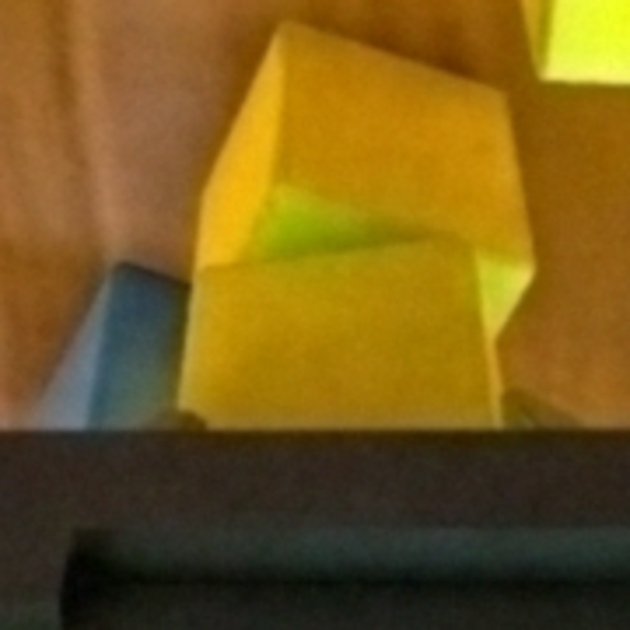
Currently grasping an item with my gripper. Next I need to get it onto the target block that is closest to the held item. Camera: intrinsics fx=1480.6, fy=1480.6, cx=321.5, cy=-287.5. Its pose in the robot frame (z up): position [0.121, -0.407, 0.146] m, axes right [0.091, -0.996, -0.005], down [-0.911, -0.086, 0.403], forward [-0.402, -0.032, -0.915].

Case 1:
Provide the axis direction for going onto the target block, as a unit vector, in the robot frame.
[0.00, 0.00, -1.00]

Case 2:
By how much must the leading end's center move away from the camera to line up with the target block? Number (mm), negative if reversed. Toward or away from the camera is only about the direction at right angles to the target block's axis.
-2.6

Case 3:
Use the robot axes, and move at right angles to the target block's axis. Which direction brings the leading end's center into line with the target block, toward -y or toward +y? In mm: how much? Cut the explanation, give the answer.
+y, 0.5 mm

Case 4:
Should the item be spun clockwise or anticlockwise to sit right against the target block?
clockwise

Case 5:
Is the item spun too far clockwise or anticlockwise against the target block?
anticlockwise

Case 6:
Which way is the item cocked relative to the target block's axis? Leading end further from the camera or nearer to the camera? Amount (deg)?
Nearer, 1 degree

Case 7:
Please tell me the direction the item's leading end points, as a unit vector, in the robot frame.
[0.02, -0.01, -1.00]

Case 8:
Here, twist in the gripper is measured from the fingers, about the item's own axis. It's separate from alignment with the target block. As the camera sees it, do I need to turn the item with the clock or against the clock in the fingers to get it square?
with

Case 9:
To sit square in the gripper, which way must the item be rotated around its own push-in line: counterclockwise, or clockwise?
It must be rotated clockwise, by 9 degrees.

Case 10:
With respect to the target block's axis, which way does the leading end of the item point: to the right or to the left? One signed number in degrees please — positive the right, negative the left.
1
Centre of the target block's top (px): (355, 327)
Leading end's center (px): (358, 354)
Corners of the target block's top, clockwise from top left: (273, 184), (542, 268), (430, 457), (177, 385)
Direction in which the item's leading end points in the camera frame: [0.02, -0.42, 0.91]
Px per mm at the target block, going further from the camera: 7.1
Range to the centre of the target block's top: 16.9 cm
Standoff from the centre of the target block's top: 1.1 mm
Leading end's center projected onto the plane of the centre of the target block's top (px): (358, 346)
